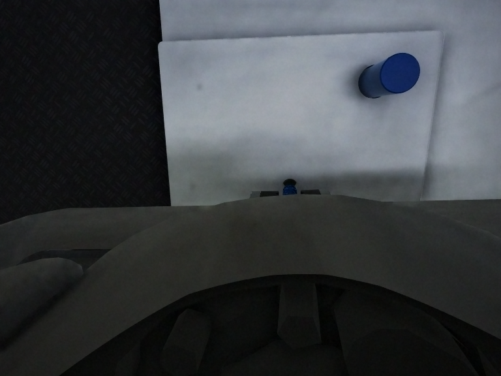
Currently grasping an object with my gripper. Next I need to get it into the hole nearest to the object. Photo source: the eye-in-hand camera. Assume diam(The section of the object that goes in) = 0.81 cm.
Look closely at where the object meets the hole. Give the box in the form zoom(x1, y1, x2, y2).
zoom(230, 140, 330, 240)
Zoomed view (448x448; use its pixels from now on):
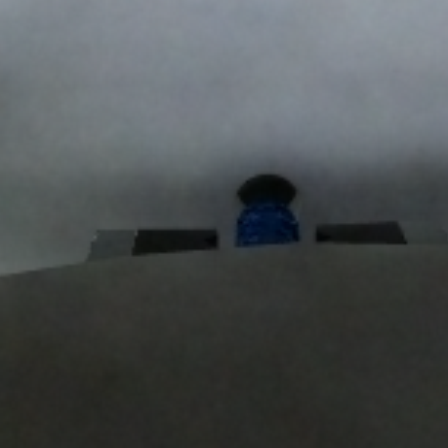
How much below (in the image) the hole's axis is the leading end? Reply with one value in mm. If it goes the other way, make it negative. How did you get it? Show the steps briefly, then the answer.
Leading end at (267, 227), hole at (267, 207)
Gap along the axis ≈ 3.8 mm
Pushed straight in, it lands at (267, 220)
Its miss has a component of 13.2 px down in the image
Scale that way ≈ 7.12 px/mm
Offset = 13.2 / 7.12 = 1.9 mm
So: 1.9
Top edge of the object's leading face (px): (268, 199)
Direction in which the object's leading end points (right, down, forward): [0.11, -0.43, 0.90]
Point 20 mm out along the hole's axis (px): (268, 248)
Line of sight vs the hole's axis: 14 degrees
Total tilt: 11 degrees
